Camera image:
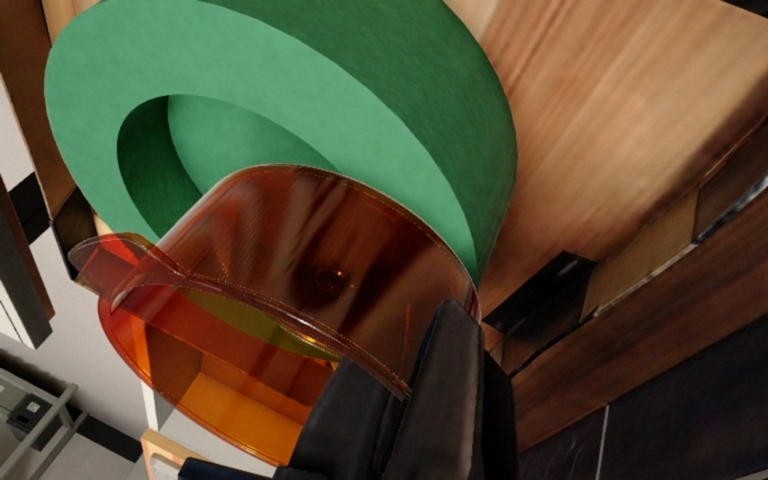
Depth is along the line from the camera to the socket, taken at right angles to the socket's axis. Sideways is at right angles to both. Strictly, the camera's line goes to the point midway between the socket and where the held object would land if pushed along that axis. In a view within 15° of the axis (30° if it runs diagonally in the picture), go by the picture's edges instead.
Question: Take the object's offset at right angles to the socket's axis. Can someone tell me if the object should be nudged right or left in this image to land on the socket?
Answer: It should be nudged left.
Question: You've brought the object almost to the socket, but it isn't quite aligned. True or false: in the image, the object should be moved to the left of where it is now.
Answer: True
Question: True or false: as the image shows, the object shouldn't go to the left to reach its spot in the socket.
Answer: False
